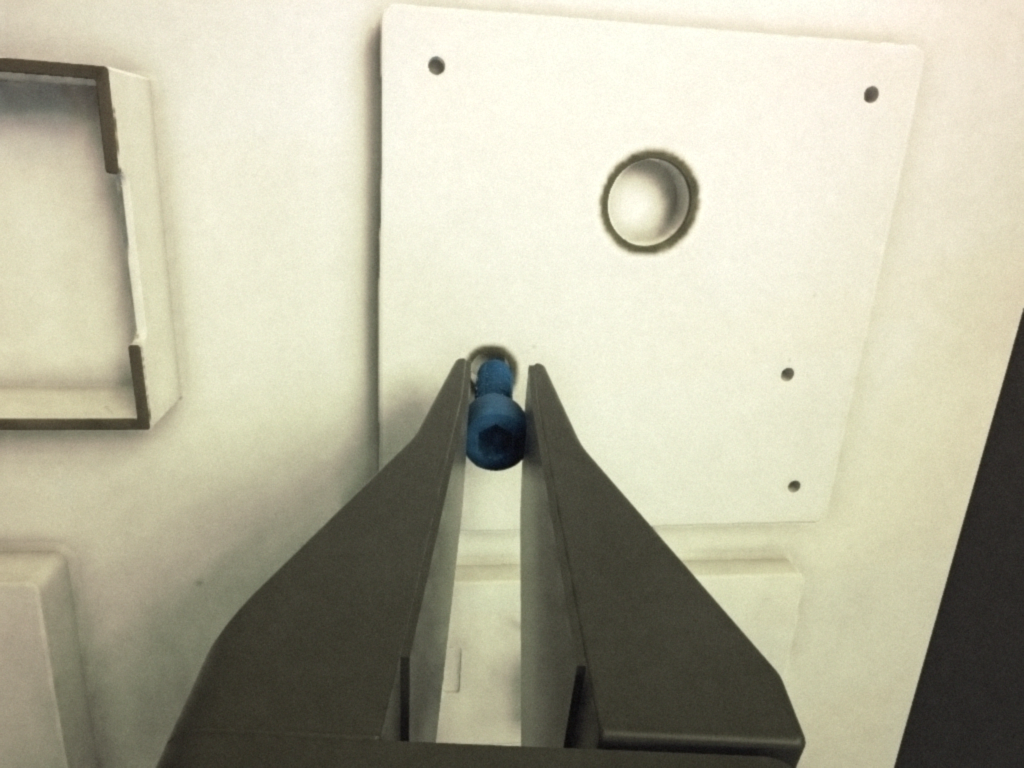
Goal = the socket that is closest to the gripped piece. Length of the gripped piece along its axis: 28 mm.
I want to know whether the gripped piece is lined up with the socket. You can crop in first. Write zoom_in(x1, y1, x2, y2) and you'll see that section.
zoom_in(430, 320, 580, 470)
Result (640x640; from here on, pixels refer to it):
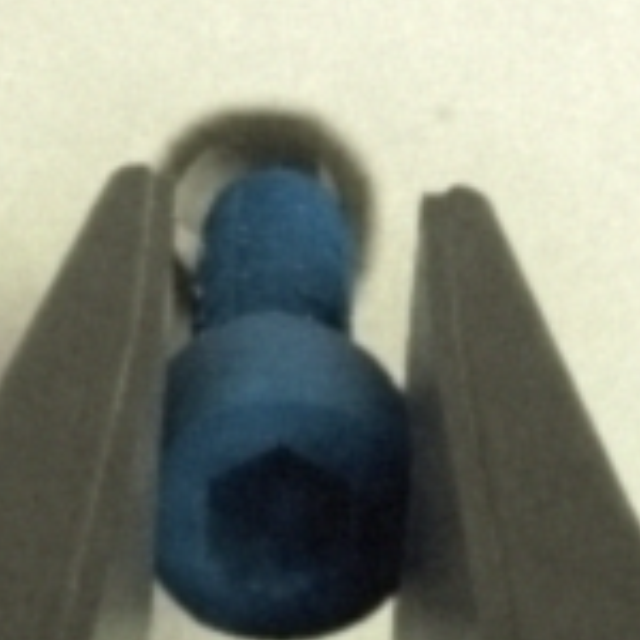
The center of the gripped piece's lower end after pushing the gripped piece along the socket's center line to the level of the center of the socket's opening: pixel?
(273, 229)
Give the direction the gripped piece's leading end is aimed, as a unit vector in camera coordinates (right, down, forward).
[-0.02, -0.46, 0.89]
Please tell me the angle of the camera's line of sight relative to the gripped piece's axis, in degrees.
27°
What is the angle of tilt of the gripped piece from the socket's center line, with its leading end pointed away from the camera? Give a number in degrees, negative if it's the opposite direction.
-6
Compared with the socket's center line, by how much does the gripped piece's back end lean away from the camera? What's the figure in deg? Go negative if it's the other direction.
6
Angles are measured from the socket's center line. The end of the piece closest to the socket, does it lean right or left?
It leans right.
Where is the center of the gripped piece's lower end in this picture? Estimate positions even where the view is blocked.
(276, 239)
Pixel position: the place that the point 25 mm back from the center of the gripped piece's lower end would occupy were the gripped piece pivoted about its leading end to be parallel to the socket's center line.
(342, 414)
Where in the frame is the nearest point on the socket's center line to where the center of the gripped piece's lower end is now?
(262, 233)
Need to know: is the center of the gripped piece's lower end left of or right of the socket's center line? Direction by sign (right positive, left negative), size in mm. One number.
1
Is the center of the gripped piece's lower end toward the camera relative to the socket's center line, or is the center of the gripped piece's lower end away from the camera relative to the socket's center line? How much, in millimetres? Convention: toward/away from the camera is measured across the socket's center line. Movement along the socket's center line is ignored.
away, 1 mm
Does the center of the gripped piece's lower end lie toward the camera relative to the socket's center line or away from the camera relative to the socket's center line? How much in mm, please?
away, 1 mm
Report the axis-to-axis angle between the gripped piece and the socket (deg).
11°
